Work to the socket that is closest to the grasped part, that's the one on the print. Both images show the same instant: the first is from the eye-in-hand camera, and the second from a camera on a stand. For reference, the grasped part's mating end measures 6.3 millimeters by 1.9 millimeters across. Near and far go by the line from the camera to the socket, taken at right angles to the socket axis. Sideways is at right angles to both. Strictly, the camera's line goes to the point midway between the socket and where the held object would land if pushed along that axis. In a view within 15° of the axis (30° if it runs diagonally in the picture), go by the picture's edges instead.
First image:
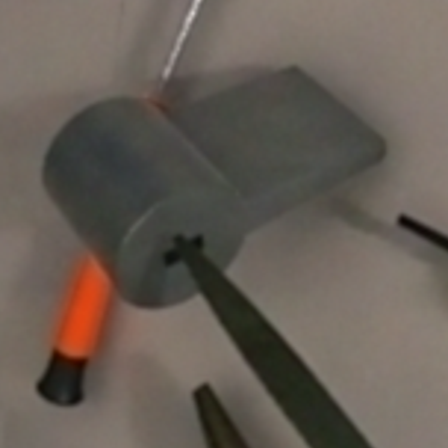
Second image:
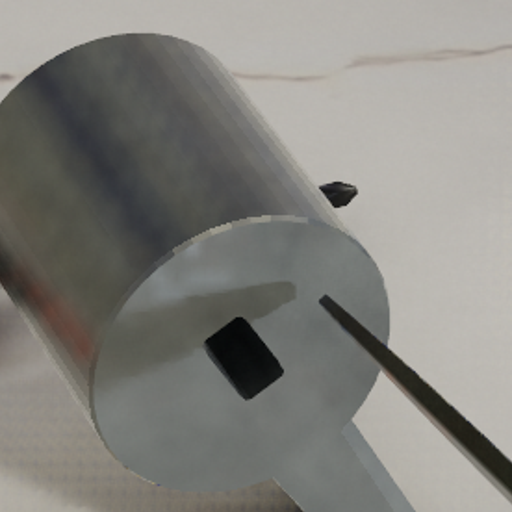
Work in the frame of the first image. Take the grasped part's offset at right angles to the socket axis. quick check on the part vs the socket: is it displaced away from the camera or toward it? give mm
toward the camera, 10 mm
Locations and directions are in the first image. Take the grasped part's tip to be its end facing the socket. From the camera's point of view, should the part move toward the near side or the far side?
Toward the far side.
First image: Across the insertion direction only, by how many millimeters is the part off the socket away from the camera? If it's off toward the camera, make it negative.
-10 mm
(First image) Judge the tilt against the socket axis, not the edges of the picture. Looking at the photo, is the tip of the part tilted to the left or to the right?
To the right.
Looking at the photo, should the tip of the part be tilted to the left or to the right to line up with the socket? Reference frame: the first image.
To the left.
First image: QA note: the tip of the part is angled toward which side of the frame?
Right
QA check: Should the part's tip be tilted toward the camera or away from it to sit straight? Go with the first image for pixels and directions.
The tip should be tilted 7° toward the camera.
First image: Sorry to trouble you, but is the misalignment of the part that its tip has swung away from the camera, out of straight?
Yes
